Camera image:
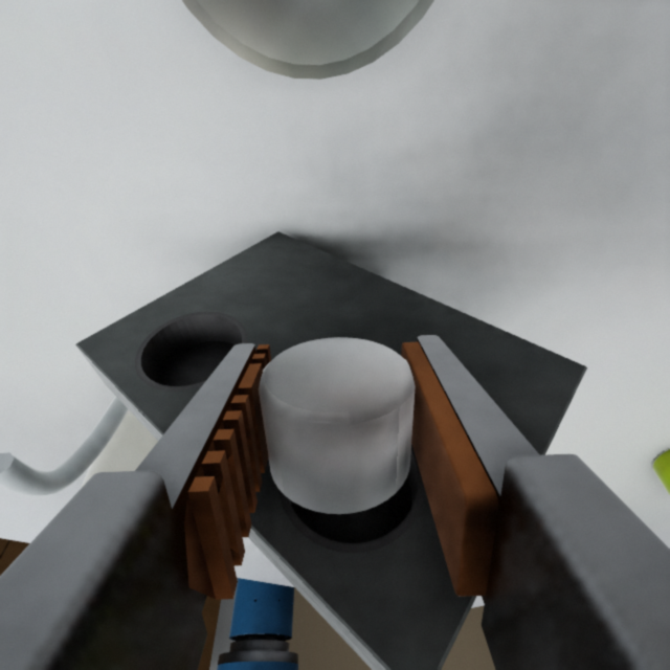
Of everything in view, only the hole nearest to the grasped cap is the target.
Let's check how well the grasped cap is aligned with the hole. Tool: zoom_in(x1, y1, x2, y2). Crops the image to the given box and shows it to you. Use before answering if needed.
zoom_in(160, 240, 510, 590)
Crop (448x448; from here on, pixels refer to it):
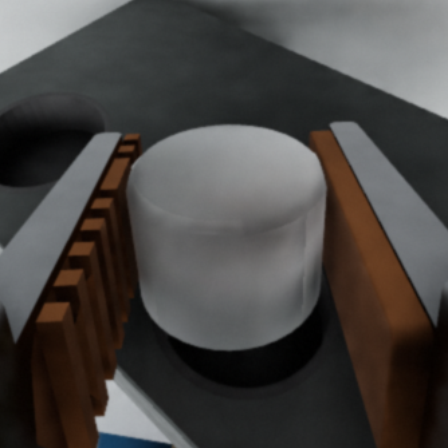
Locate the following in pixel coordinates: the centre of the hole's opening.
[244, 295]
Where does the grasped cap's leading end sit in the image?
[230, 274]
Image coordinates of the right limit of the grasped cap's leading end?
[319, 271]
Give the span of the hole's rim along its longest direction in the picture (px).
171 px
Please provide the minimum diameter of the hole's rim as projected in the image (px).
164 px
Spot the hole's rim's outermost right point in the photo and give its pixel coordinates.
[329, 293]
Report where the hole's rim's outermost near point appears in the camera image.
[248, 388]
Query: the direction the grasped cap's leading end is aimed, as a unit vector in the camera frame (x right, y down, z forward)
[0.04, 0.90, 0.43]
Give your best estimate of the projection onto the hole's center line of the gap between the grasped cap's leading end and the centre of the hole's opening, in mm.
8.1 mm
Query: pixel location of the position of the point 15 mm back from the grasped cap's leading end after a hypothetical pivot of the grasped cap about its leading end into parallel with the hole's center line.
[227, 215]
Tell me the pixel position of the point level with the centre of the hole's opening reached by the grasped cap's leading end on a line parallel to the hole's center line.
[231, 298]
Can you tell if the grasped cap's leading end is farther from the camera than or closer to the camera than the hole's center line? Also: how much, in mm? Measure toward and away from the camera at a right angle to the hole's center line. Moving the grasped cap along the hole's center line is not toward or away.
closer, 0.6 mm
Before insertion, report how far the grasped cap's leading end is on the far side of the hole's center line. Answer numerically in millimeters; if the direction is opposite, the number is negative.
-0.6
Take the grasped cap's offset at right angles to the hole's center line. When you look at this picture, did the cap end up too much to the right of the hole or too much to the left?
left
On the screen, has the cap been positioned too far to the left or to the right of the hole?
It has been positioned too far to the left.
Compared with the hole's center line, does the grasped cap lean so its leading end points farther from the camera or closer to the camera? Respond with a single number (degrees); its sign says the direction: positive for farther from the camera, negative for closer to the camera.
-19
